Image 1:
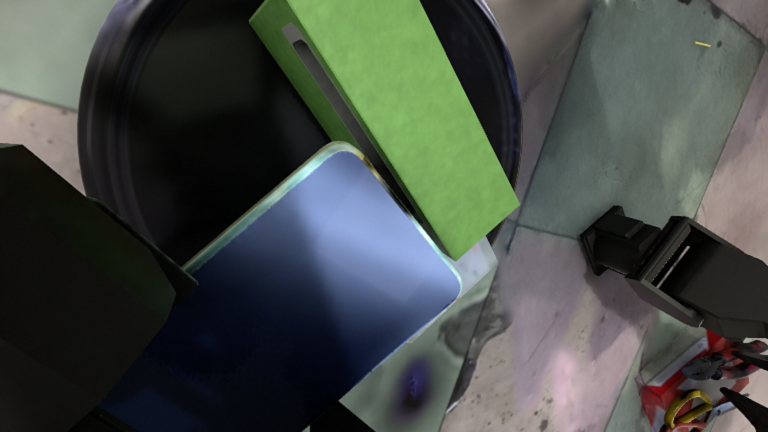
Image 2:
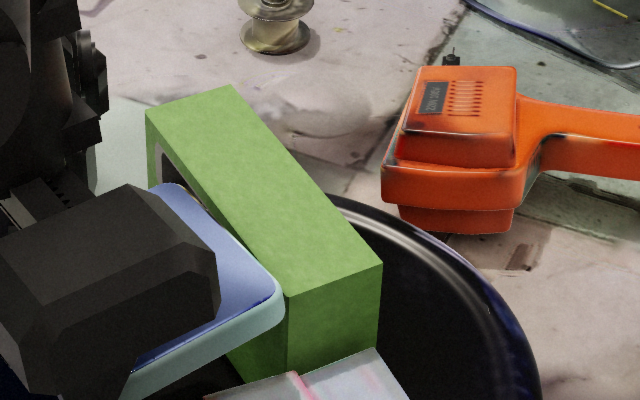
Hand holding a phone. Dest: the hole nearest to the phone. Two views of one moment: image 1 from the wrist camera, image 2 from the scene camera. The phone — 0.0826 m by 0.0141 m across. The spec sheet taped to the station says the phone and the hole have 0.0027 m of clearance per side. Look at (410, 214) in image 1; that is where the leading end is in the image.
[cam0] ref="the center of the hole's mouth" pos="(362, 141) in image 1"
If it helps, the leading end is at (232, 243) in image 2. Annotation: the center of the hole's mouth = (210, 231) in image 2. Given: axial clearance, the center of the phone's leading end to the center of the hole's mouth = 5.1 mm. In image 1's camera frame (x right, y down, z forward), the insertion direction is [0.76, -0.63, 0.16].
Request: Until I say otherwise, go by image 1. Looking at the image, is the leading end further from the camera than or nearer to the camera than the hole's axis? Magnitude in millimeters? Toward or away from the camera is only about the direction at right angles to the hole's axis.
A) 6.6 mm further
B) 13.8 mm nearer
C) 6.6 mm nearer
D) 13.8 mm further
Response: C

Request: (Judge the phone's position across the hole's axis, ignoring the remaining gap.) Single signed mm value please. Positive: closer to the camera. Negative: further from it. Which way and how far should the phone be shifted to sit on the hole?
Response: -6.6

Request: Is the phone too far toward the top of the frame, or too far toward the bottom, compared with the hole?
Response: Too far toward the bottom

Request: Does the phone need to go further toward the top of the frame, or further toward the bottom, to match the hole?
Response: Further toward the top

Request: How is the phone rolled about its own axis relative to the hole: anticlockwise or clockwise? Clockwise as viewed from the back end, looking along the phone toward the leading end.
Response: Anticlockwise

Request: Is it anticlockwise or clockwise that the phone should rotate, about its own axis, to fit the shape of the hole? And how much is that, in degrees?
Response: Clockwise, 4°

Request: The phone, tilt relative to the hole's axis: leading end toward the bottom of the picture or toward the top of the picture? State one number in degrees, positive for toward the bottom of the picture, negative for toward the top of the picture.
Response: -1

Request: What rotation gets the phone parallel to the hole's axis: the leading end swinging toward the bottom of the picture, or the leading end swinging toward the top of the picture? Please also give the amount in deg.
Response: Down, 1°

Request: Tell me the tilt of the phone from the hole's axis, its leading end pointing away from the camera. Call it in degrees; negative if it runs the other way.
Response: -8

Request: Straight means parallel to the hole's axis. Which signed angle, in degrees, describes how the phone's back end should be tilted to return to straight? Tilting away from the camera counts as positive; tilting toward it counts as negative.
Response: -8°
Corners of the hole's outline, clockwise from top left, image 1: (290, 43), (302, 37), (425, 226), (405, 214)
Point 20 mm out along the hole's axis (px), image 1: (324, 171)
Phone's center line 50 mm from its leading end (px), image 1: (313, 297)
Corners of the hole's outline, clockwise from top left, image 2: (161, 148), (263, 283), (262, 321), (162, 185)
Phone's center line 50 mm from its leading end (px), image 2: (113, 305)
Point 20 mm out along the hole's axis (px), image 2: (163, 247)
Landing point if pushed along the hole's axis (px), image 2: (244, 239)
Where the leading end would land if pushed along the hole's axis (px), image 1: (420, 206)

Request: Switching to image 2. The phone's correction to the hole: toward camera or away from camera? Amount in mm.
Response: Away from camera, 34.4 mm.

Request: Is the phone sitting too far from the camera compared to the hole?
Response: No
